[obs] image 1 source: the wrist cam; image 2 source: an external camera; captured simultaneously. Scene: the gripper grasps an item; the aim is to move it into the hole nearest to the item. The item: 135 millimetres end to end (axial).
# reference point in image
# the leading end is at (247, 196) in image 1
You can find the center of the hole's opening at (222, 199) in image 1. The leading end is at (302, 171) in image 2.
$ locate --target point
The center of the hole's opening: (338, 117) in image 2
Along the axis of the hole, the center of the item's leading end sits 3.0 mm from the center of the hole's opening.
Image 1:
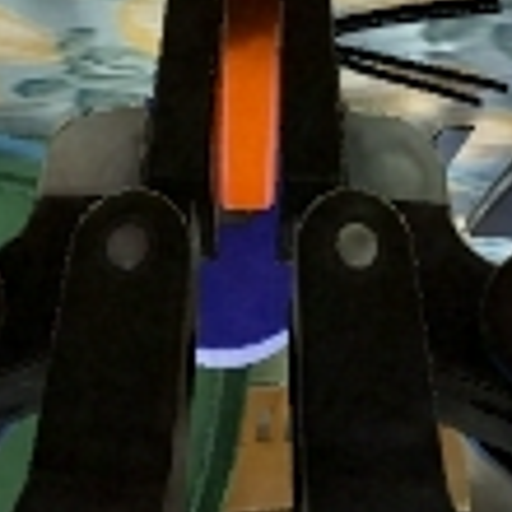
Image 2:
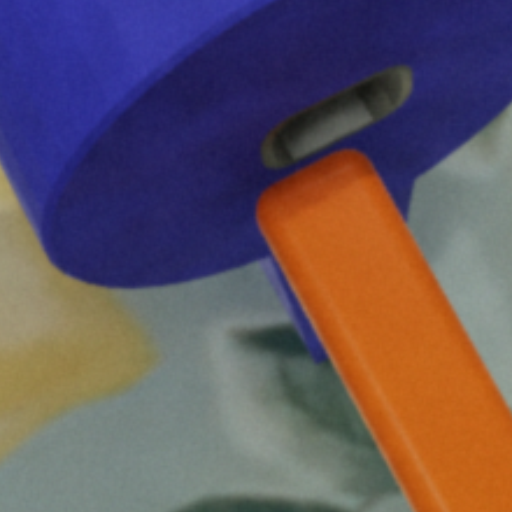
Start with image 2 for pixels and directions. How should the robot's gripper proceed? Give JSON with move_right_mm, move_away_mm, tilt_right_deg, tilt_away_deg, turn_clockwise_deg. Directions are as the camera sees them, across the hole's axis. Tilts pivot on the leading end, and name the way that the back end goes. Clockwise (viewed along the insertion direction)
{"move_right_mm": 5.1, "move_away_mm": 0.8, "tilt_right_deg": 2, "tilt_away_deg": -9, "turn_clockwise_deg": 0}
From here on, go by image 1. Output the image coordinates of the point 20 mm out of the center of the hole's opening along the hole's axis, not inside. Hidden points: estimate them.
(220, 176)
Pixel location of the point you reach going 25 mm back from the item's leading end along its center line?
(248, 143)
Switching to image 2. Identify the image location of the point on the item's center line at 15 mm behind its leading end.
(384, 320)
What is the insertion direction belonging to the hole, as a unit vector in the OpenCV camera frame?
[-0.53, -0.78, 0.33]
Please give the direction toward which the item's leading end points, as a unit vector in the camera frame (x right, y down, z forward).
[-0.51, -0.84, 0.18]
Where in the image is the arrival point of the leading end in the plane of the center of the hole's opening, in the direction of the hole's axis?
(286, 144)
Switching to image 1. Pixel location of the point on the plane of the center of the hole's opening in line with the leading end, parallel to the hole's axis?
(247, 199)
